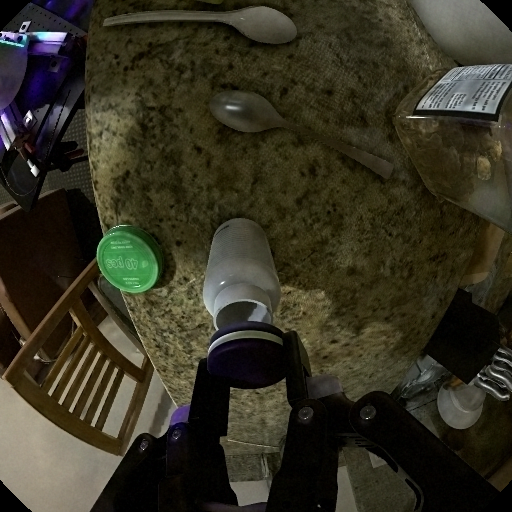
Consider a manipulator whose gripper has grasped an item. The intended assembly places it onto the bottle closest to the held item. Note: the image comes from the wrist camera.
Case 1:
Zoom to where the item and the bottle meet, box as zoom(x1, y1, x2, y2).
zoom(170, 260, 300, 390)
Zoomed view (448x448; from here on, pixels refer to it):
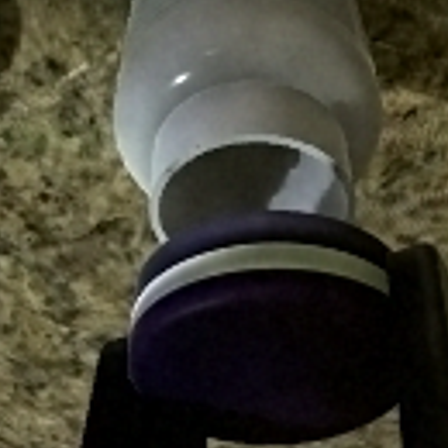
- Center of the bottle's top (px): (253, 214)
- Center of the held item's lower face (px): (272, 302)
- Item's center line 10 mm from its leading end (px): (274, 357)
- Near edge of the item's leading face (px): (267, 207)
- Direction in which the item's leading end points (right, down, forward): [-0.04, -0.49, 0.87]
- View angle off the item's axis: 52°
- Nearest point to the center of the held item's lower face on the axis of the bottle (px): (258, 304)
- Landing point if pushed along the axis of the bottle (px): (266, 211)
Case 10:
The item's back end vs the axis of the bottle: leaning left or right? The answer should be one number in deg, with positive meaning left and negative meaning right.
2
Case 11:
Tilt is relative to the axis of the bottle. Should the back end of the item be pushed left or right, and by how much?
Right, 2°
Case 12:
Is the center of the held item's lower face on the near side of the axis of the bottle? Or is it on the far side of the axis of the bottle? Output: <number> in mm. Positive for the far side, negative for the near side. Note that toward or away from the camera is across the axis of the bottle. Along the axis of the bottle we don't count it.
-0.4
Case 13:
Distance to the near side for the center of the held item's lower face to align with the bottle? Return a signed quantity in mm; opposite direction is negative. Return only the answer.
-0.4
